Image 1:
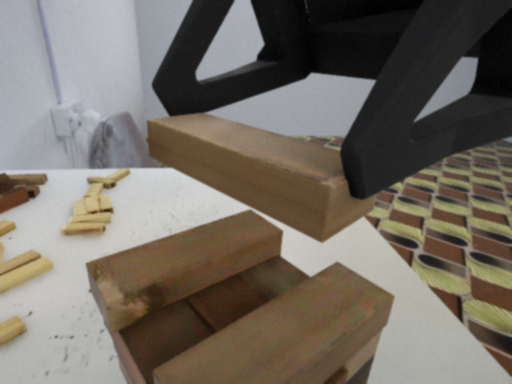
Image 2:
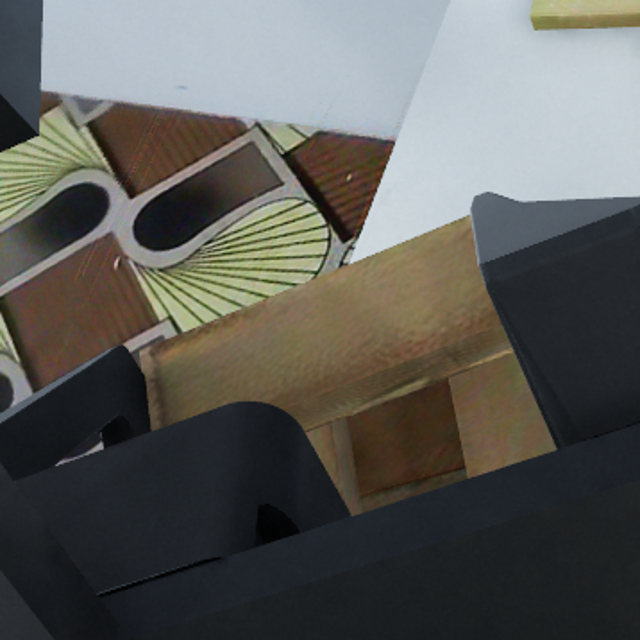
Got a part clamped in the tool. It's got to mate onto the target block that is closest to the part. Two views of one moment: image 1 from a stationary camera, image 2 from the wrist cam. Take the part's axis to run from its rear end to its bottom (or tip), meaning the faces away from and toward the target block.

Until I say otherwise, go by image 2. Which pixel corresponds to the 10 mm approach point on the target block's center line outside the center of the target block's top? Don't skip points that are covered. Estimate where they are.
(394,415)

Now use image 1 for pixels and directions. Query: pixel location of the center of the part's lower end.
(244,179)

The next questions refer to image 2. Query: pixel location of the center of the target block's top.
(409,430)

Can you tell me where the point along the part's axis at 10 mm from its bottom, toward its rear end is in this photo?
(323,338)

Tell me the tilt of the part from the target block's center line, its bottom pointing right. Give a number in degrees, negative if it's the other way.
0.1

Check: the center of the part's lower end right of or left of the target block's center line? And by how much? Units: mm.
2 mm right

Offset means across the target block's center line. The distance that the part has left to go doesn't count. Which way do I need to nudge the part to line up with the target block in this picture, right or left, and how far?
Left, 2 mm

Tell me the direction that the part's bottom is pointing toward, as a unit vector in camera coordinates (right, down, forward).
[0.37, 0.47, 0.80]

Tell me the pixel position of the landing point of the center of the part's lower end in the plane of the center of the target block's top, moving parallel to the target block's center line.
(417,438)

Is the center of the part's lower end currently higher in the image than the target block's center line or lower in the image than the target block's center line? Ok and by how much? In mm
2 mm lower

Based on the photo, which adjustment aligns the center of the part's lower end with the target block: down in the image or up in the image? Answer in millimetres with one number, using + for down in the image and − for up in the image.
-2

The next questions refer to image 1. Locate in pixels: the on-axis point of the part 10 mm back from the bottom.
(245,146)

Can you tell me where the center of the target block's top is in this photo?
(237,308)

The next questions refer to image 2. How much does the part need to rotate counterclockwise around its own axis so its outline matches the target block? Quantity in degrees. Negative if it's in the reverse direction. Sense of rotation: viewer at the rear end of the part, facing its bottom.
-5.0

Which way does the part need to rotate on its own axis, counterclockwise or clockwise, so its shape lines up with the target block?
Clockwise

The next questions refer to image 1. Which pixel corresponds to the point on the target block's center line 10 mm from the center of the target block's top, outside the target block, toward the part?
(237,284)

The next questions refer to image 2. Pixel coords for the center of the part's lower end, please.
(343,359)

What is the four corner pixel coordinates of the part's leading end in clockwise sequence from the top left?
(170,373), (500,239), (540,344), (186,479)

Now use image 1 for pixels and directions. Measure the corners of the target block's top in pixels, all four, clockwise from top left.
(187,299), (239,274), (289,316), (234,353)

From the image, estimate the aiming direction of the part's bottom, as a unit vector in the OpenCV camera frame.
[-0.05, 0.91, 0.41]

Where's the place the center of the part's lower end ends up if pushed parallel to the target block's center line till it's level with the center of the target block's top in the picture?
(240,302)
